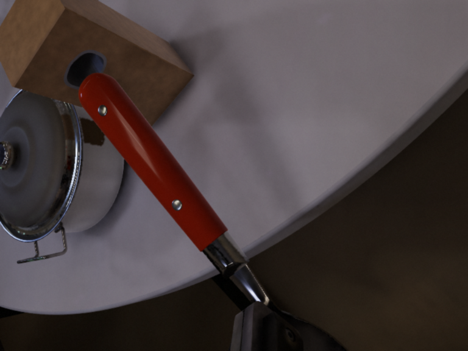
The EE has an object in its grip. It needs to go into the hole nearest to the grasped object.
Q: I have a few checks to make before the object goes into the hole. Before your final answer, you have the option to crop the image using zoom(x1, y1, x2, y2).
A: zoom(0, 0, 200, 200)
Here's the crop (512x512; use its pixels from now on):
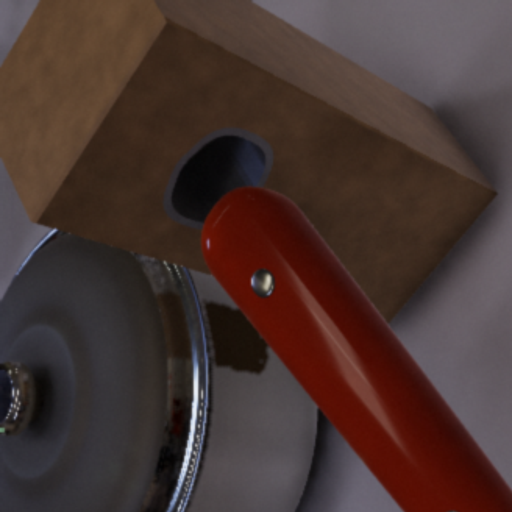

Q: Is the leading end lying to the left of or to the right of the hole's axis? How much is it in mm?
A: 1.0 mm left

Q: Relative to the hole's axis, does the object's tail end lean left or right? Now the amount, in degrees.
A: 7° right

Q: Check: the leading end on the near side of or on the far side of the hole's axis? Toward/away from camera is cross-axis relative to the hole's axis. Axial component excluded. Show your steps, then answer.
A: Leading end at (225, 202), hole at (219, 180)
Gap along the axis ≈ 14.3 mm
Pushed straight in, it lands at (193, 150)
Its miss has a component of 38.1 px to the near side
Scale that way ≈ 4.63 px/mm
Offset = 38.1 / 4.63 = 8.2 mm
Answer: near side

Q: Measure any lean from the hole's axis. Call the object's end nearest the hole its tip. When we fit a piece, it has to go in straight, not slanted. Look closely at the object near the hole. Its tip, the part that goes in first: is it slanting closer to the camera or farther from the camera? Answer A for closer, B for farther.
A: A

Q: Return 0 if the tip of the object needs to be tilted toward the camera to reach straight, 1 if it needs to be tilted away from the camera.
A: 1

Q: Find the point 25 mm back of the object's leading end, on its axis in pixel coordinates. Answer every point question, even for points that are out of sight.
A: (313, 314)

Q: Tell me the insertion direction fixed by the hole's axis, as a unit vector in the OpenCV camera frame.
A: [-0.53, -0.73, 0.42]

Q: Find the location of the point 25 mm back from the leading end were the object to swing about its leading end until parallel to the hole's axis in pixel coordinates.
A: (285, 303)
